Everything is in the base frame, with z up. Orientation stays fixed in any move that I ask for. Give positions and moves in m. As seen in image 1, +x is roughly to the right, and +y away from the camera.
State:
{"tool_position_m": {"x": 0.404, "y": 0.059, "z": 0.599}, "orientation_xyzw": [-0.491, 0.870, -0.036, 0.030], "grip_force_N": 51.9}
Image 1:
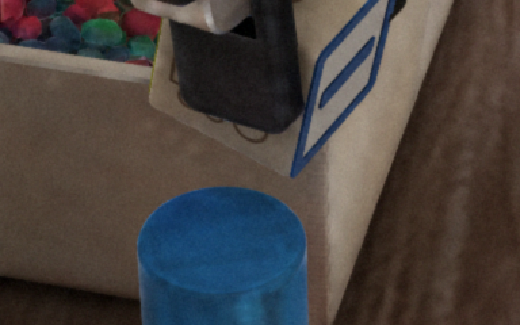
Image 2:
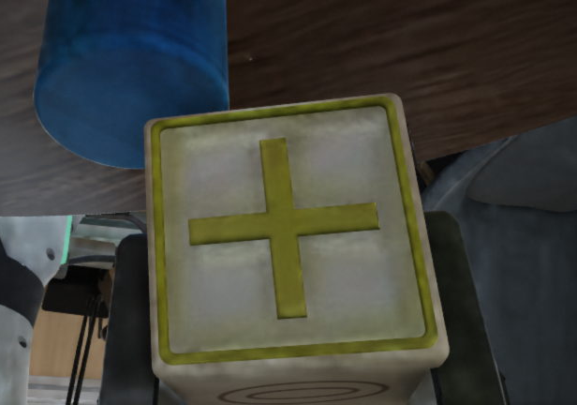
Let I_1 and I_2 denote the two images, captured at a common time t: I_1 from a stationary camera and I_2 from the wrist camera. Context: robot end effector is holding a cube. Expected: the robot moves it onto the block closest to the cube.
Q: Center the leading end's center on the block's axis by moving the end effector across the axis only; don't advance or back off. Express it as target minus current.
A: {"x": -0.007, "y": -0.021, "z": 0.000}
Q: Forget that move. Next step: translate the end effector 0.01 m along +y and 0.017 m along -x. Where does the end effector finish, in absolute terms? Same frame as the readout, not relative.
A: {"x": 0.387, "y": 0.069, "z": 0.599}
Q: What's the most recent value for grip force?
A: 51.9 N
